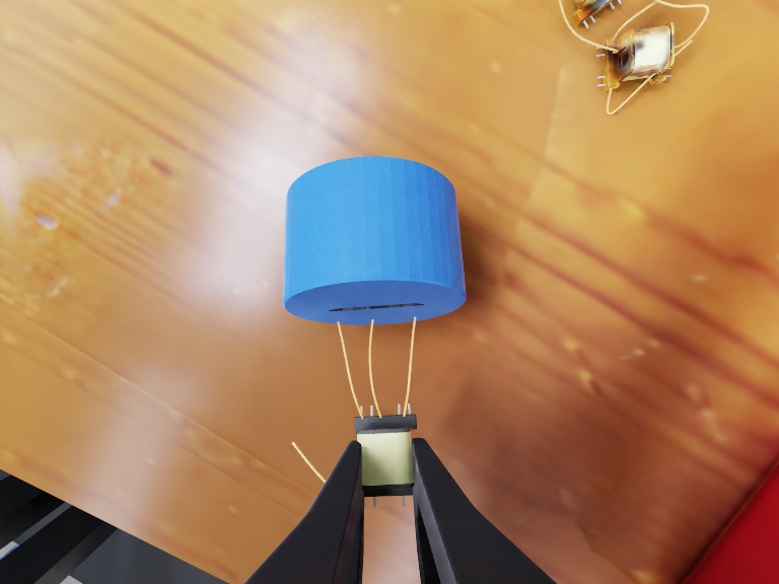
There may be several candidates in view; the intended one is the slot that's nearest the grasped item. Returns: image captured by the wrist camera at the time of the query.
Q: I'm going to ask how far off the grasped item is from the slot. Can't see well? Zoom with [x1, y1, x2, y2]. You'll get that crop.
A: [240, 264, 560, 584]
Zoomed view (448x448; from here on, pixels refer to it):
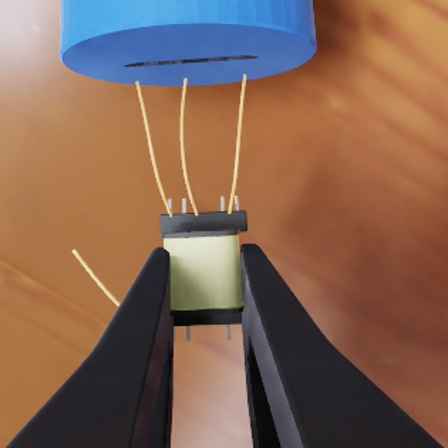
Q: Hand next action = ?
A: It's lined up and straight, so guide it straight in.
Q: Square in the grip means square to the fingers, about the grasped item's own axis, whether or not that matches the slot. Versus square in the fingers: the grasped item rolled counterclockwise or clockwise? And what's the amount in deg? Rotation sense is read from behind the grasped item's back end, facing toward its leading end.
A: 5.7 degrees counterclockwise
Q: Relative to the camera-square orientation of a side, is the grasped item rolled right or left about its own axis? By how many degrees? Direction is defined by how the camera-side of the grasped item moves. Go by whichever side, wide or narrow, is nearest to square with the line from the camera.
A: 6.1 degrees left
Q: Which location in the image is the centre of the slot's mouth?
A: (189, 61)
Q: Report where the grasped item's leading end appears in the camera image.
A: (190, 77)
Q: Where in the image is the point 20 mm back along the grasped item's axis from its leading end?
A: (194, 179)
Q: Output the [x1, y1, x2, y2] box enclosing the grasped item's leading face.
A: [137, 74, 244, 81]
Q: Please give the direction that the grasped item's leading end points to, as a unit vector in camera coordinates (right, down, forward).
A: [-0.05, -0.95, 0.30]
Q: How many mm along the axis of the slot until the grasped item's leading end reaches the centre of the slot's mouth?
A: 4 mm
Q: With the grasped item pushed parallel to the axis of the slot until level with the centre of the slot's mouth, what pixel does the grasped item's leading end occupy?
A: (190, 60)
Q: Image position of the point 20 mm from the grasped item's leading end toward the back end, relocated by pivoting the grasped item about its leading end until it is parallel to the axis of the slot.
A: (194, 179)
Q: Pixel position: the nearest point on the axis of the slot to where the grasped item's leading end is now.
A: (189, 78)
